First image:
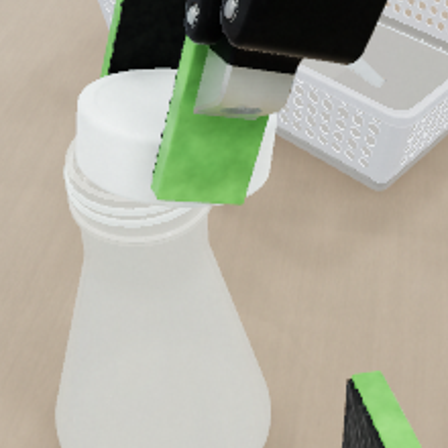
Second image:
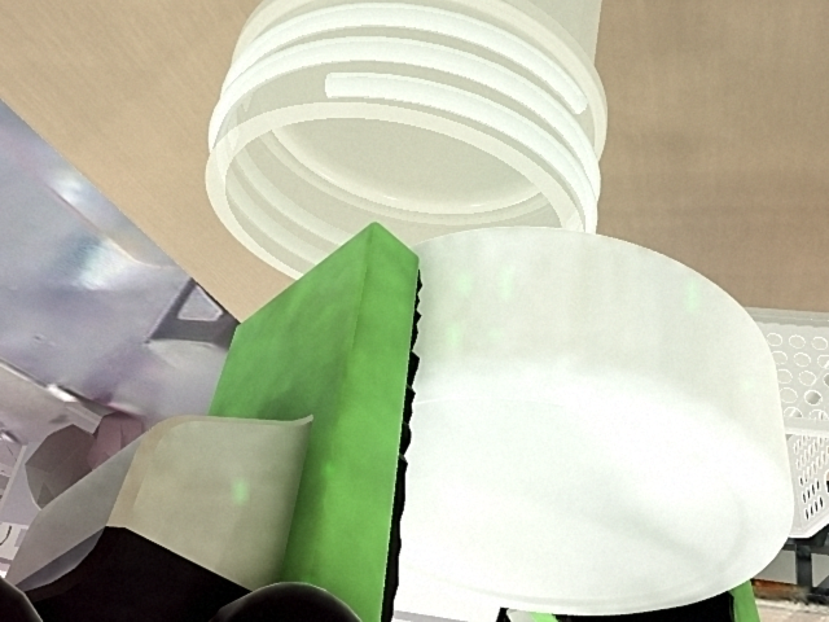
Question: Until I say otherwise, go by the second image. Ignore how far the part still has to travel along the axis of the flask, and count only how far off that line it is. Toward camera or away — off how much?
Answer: 11.0 mm away from the camera.

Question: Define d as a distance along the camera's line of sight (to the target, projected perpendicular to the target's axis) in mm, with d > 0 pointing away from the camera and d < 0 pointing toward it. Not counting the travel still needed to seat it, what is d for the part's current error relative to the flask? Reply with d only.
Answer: 11.0

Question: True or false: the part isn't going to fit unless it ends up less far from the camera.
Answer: True

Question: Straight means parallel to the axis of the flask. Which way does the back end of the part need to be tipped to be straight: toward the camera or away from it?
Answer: The back end needs to be tipped away from the camera.

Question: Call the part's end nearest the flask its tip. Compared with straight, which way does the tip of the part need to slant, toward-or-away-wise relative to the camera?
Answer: Toward the camera

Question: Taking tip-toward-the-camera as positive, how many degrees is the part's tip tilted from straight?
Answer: -15 degrees

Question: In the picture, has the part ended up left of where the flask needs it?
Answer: No

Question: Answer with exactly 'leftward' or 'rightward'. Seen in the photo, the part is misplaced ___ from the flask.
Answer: rightward
